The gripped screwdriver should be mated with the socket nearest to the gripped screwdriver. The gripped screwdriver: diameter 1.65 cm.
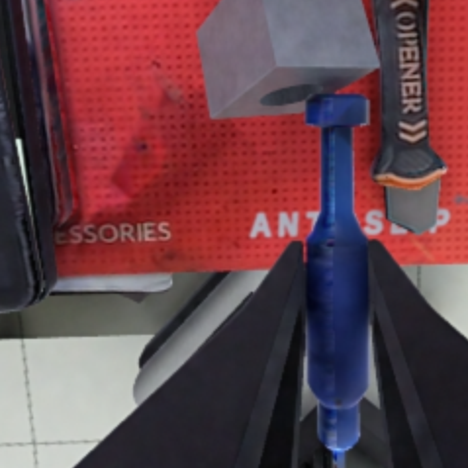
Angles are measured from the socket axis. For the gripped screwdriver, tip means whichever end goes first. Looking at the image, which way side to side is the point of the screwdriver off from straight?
Right
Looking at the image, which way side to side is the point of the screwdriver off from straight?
Right
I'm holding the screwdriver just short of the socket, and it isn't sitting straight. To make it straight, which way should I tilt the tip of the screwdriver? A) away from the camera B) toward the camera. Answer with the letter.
A
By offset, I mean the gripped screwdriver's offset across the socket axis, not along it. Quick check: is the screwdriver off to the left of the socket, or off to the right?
It's off to the right.
